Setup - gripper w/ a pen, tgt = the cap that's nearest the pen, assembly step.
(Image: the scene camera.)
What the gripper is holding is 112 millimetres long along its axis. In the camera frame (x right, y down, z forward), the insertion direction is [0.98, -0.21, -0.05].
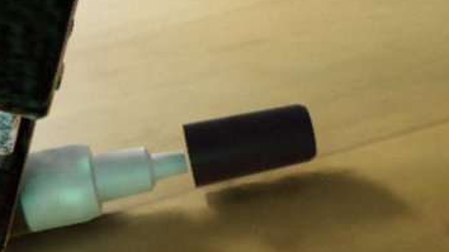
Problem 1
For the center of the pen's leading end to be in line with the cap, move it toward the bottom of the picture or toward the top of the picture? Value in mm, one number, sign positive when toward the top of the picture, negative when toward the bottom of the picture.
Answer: 0.9
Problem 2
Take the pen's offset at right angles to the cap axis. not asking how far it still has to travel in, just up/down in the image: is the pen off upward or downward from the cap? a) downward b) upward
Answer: a
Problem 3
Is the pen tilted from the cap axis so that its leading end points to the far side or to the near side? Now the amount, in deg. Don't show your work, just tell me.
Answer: far side, 1°
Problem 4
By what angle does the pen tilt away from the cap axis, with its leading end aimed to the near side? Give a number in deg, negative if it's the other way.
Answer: -1
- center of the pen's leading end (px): (186, 161)
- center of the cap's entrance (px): (189, 156)
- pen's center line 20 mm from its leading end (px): (96, 179)
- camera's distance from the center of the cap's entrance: 19.1 cm
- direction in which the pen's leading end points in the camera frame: [0.98, -0.20, -0.03]
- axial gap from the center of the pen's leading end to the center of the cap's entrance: 0.9 mm
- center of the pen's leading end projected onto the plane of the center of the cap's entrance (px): (190, 160)
